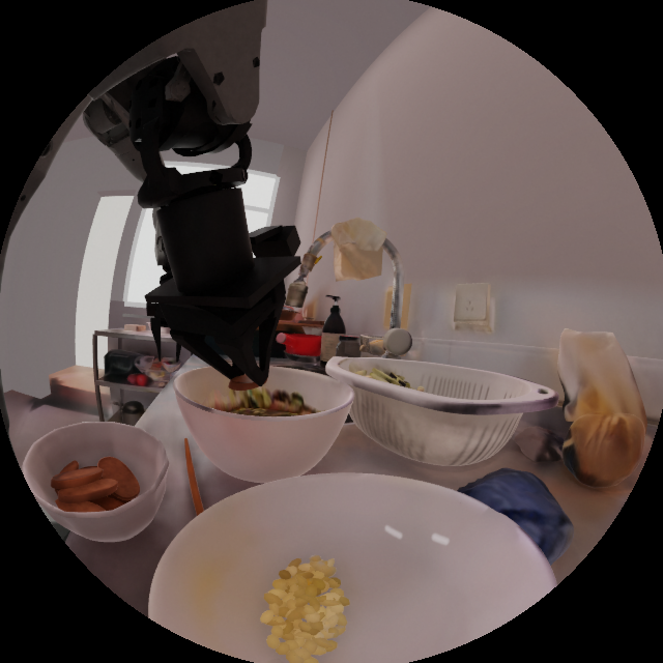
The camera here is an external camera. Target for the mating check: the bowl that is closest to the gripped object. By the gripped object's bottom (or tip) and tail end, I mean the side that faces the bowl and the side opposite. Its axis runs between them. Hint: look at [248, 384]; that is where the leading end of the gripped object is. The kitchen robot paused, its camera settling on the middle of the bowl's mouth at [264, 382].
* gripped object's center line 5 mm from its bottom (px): [248, 378]
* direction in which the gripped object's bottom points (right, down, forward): [-0.09, 1.00, 0.00]
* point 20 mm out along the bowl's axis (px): [265, 362]
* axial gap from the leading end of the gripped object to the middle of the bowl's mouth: 0.0031 m
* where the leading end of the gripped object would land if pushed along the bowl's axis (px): [248, 387]
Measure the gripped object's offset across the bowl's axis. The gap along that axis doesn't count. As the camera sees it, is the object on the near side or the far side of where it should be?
the near side
